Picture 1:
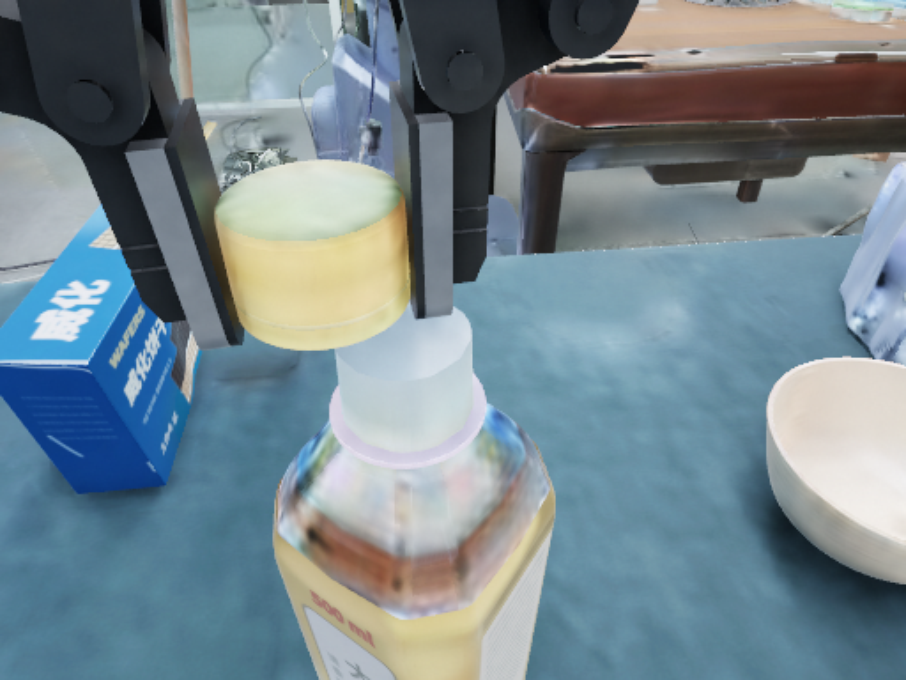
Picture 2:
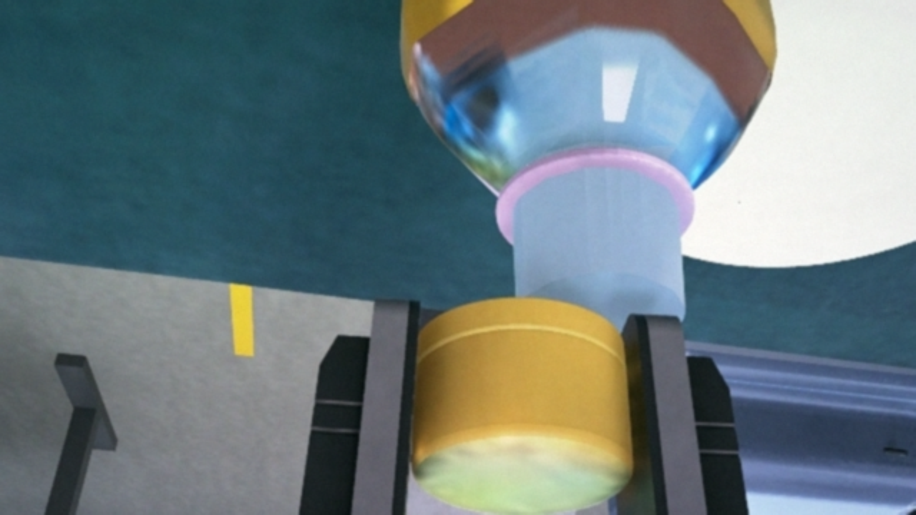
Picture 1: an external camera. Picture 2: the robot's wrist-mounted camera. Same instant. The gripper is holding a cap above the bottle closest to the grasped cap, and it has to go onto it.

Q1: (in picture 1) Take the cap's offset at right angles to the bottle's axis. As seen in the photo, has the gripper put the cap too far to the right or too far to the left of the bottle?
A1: It has put it too far to the left.
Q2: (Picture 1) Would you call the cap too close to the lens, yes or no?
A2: No
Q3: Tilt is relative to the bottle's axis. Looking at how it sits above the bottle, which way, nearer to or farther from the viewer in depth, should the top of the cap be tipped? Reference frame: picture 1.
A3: Toward the viewer
